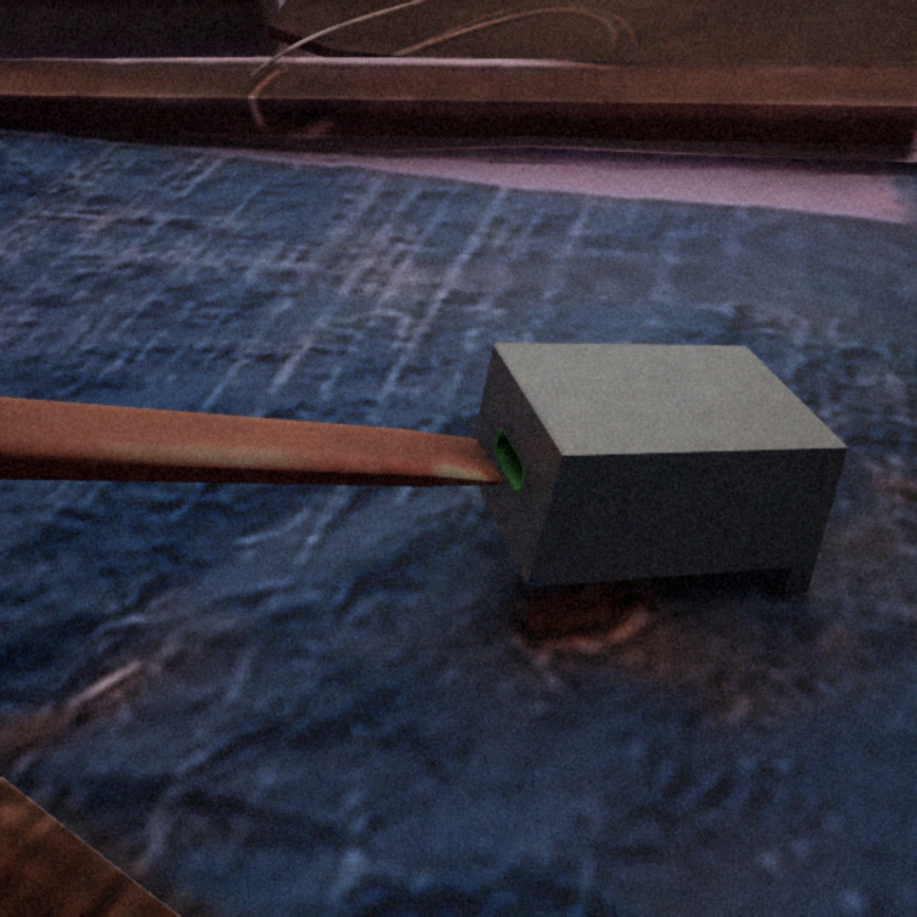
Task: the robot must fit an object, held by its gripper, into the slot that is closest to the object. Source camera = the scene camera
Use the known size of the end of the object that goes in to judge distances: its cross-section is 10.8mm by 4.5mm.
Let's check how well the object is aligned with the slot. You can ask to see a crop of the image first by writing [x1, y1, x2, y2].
[240, 240, 600, 600]
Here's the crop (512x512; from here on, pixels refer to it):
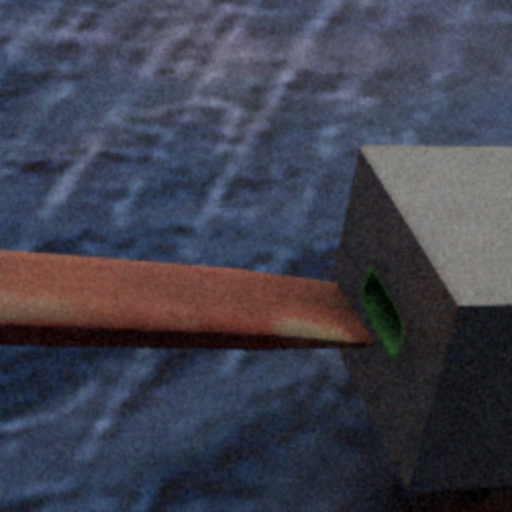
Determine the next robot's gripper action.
Swing the object's rear end 4° down in the image and 16° away from the camera, pivoting on its leading end. Roll it 7° counterclockwise, as seen from its rear end. Move the object 0.35 cm away from the camera. Then push it straight in.
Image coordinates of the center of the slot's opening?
(381, 312)
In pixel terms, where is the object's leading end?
(353, 314)
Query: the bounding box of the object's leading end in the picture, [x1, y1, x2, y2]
[333, 282, 374, 346]
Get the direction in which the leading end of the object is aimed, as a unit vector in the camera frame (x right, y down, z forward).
[0.82, 0.04, 0.57]
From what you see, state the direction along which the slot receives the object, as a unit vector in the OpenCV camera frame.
[0.94, -0.03, 0.33]
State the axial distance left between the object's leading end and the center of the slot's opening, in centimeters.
0.49 cm
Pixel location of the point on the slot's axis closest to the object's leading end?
(342, 313)
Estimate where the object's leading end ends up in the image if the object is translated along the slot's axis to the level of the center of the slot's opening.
(393, 312)
